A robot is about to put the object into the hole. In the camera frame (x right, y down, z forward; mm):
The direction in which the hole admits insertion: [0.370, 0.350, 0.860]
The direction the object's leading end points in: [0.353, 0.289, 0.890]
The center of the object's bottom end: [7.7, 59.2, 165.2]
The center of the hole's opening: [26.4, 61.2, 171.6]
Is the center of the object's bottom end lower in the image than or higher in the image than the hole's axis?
lower

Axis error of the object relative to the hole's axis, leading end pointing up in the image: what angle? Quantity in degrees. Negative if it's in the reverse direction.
4

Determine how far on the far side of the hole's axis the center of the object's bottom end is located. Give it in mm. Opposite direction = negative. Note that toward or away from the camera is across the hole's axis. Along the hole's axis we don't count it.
15

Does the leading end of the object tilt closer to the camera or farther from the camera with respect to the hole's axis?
farther
